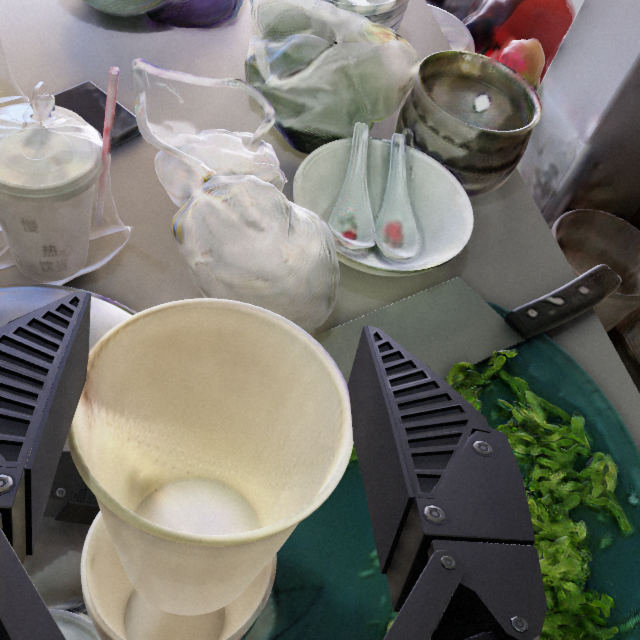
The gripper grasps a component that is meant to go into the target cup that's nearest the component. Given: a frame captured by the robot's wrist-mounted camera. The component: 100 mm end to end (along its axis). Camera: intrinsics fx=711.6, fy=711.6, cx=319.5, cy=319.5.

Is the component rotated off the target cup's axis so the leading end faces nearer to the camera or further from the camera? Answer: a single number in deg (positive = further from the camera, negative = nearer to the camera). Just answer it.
-3.1

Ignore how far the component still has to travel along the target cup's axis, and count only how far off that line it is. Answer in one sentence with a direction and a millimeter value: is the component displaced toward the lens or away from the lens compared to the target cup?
It is displaced 4.5 mm toward the lens.

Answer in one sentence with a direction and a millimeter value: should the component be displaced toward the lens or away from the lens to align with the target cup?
It should be displaced 4.5 mm away from the lens.

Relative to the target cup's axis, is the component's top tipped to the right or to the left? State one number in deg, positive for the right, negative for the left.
0.1

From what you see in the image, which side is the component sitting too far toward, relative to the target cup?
The right

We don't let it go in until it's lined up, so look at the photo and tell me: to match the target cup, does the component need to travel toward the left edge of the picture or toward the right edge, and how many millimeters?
Toward the left edge, 3.9 mm
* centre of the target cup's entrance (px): [181, 555]
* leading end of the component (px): [193, 545]
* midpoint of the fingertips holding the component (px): [226, 332]
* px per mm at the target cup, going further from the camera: 2.4
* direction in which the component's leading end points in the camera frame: [-0.20, 0.63, 0.75]
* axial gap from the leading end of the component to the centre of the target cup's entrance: 26.1 mm
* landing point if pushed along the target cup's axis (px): [189, 567]
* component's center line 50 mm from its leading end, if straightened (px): [201, 493]
